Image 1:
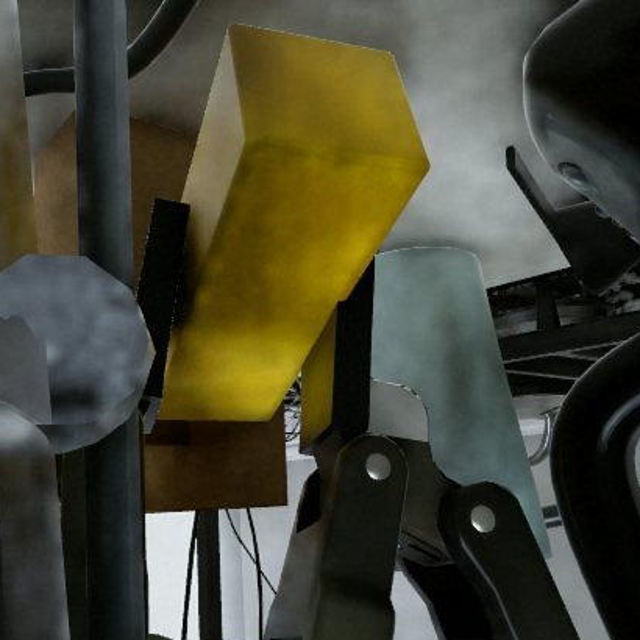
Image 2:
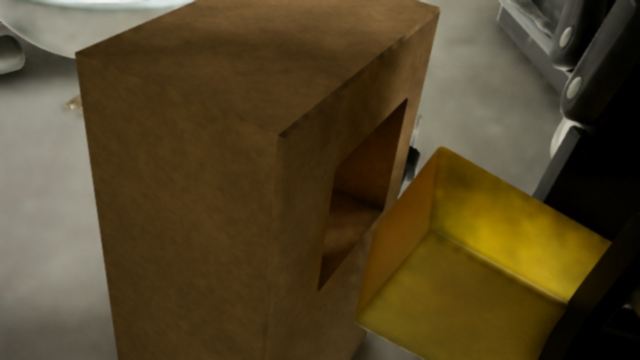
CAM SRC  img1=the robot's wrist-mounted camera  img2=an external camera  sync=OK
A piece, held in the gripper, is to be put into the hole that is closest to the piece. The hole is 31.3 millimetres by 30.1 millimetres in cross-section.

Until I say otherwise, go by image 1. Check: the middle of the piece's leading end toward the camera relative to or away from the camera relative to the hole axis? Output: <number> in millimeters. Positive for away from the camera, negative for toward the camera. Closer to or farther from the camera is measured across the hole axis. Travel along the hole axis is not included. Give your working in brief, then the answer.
Image 1: leading end at (207, 371), hole at (173, 383)
Image 2: leading end at (396, 230), hole at (363, 192)
Let g be the gap along the axis, d the offset away from image 1's camera, and s the offset downward in image 1
s ≈ -0.6 mm
In image 1 it looks 8.5 mm out along the axis: 0.49 g + 0.87 d = 8.5
In image 2 it looks 8.5 mm out along the axis: 0.96 g - 0.15 d - 0.23 s = 8.5
Solving: g = 9.4 mm, d = 4.5 mm
Final answer: 4.5

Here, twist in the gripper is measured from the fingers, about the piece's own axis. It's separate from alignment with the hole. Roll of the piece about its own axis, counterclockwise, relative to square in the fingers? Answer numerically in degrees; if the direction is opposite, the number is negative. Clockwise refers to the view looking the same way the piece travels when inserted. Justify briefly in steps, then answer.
Across its leading end, its midline runs from (149, 369) to (263, 373)
Square in the fingers, that would run from (149, 360) to (264, 382)
So it's rolled about 10° counterclockwise
Final answer: 10

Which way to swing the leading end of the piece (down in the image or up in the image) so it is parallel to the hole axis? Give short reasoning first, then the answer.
Leading end at (207, 371)
50 mm back along its center line: (266, 234)
If it were straight, that would be at (347, 330)
The difference has a component of 114.3 px up in the image
At about 5.44 px/mm, that's 114.3 / 5.44 = 21.0 mm
Its rear end leans asin(21.0 / 50) = 25° that way, so its leading end points down in the image
Final answer: Up

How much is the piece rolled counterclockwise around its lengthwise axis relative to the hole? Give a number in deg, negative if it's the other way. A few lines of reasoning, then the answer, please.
Across its leading end, its midline runs from (149, 369) to (263, 373)
Matched to the hole, that would run from (149, 373) to (263, 369)
So it's rolled about 4° clockwise
Final answer: -4

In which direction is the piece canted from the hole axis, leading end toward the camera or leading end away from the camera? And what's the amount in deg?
10° away

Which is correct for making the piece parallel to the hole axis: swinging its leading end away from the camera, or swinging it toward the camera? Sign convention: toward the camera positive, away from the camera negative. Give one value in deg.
10
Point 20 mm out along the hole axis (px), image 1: (216, 371)
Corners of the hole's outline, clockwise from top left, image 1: (114, 317), (226, 330), (229, 445), (113, 445)
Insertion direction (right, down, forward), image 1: [-0.58, 0.19, 0.79]
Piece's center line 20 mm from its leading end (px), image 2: (486, 279)
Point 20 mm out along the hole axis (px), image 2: (459, 233)
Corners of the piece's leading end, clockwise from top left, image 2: (440, 141), (431, 231), (350, 324), (372, 229)
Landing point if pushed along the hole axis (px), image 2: (352, 211)
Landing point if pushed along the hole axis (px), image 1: (188, 377)
